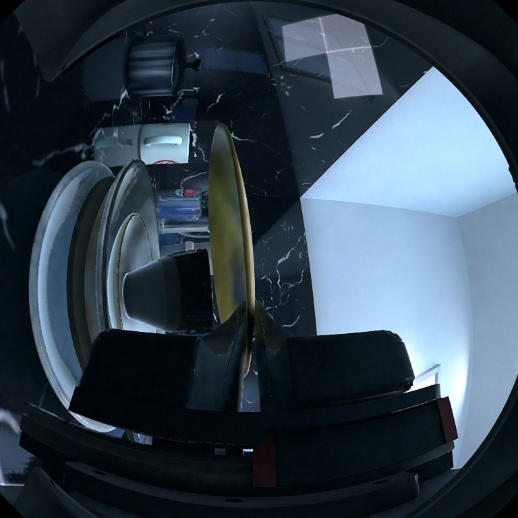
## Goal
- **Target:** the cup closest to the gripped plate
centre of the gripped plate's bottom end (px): (219, 251)
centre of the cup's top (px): (208, 291)
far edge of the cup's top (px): (205, 289)
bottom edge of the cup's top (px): (211, 334)
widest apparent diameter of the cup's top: 88 px
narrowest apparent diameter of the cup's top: 6 px
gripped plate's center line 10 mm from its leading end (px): (229, 250)
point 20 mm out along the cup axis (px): (230, 290)
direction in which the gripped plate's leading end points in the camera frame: [-0.96, 0.09, -0.26]
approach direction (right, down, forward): [-0.96, 0.04, -0.28]
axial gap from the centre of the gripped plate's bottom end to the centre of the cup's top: 0.0118 m
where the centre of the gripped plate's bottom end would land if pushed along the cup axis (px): (206, 252)
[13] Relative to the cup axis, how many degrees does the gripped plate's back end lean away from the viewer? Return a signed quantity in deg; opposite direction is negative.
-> -0.9
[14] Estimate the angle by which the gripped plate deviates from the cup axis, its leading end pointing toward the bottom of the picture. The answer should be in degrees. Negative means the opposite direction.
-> 3.0
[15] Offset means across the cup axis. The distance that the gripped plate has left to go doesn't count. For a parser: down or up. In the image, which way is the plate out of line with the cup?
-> up
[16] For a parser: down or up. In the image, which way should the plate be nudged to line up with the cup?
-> down
